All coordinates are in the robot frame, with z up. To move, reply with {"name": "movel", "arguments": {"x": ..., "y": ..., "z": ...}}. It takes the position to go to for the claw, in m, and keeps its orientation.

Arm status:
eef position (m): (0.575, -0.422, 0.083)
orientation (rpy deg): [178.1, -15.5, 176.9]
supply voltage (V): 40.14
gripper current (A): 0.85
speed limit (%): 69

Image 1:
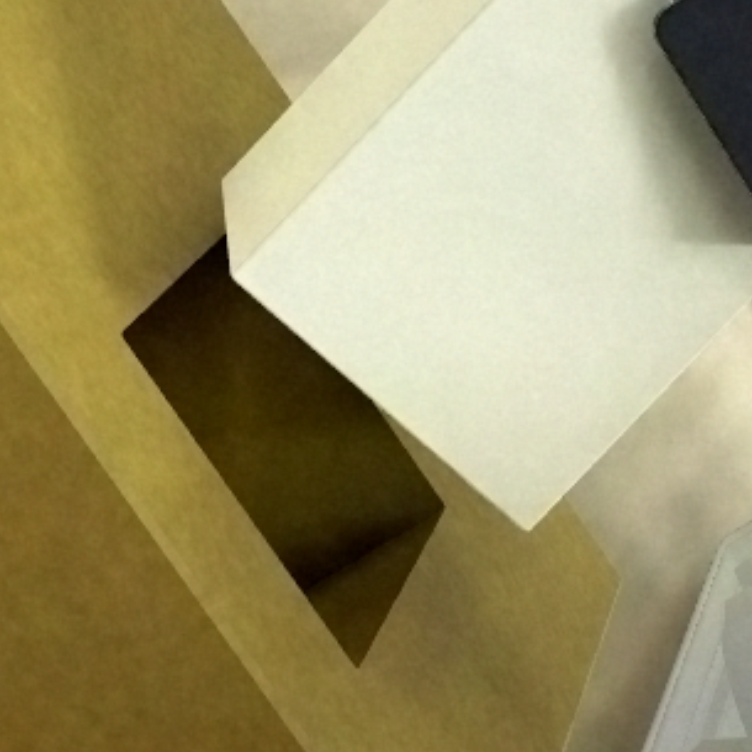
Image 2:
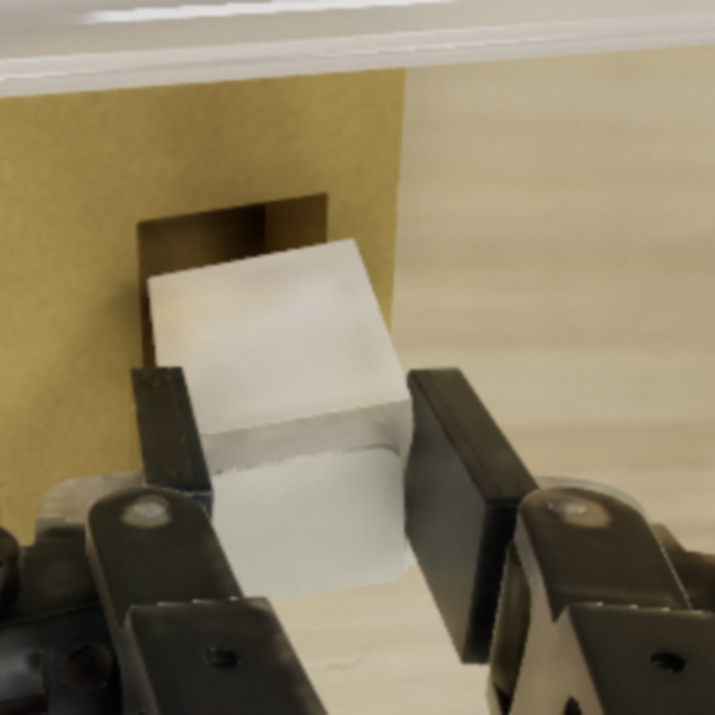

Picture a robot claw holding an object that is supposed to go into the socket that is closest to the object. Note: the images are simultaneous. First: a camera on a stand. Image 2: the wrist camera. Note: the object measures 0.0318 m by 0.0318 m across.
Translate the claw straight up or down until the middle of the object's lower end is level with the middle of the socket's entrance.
{"name": "movel", "arguments": {"x": 0.575, "y": -0.422, "z": 0.073}}
